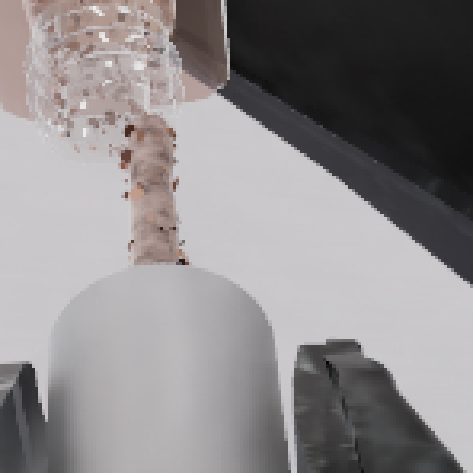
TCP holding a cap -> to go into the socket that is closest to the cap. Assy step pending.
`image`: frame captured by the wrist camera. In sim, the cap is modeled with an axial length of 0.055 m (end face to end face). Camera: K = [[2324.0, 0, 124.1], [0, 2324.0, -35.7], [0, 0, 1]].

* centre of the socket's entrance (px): [107, 125]
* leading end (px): [147, 131]
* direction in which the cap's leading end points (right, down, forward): [-0.03, -0.52, 0.85]
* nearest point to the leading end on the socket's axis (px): [108, 155]
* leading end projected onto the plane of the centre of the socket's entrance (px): [145, 100]

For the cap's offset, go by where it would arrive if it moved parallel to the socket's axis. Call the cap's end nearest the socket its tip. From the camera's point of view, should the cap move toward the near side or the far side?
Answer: Toward the far side.

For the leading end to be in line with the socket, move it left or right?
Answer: left

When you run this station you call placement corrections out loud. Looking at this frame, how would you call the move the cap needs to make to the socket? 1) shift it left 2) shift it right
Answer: 1

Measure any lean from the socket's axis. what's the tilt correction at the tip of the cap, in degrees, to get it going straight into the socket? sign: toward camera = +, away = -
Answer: +15°
